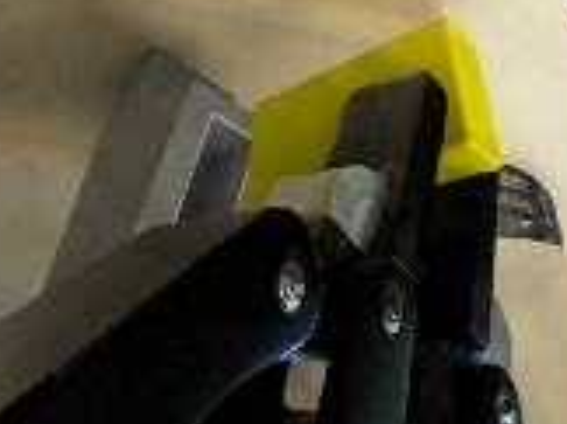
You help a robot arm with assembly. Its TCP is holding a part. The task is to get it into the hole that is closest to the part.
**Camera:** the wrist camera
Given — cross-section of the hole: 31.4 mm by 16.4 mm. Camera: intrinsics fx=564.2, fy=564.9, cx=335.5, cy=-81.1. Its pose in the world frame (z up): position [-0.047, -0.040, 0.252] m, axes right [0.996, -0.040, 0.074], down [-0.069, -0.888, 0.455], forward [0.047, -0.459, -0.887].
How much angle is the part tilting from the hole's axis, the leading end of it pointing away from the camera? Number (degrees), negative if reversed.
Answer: -8.4

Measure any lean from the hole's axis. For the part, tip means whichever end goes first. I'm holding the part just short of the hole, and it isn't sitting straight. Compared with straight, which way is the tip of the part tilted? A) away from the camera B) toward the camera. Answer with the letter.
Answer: B

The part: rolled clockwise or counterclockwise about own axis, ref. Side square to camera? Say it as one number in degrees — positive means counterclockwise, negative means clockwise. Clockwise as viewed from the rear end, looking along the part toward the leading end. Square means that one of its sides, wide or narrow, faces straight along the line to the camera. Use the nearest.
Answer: -31.1

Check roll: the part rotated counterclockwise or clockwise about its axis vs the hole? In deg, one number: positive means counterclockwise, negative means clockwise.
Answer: 7.5

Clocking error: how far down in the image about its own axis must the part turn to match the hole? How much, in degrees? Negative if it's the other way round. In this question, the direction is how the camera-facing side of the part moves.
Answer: -7.5

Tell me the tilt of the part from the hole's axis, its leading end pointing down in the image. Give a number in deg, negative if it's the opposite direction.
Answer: 2.5

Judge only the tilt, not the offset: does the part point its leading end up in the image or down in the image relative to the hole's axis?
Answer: down

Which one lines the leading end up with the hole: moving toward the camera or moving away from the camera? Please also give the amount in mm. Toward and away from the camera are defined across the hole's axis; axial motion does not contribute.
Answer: away, 4.1 mm

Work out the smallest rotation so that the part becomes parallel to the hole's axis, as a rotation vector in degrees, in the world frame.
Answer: [3, -6, 5]

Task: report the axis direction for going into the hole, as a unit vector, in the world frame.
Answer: [-0.71, -0.62, -0.34]

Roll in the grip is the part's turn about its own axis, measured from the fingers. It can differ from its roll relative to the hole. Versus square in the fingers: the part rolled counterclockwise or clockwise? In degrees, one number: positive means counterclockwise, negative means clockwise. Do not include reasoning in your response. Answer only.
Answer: 17.4

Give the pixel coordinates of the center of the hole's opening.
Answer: [217, 181]

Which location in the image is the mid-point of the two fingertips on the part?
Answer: [422, 120]

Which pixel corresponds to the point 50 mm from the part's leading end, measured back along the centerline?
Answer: [439, 100]

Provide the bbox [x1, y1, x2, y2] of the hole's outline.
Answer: [173, 116, 254, 253]

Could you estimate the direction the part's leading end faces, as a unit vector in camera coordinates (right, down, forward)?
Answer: [-0.78, 0.47, 0.42]

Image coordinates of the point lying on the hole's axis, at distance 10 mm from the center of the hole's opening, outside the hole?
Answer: [239, 174]

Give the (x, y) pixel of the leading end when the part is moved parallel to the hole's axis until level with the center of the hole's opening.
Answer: [205, 187]
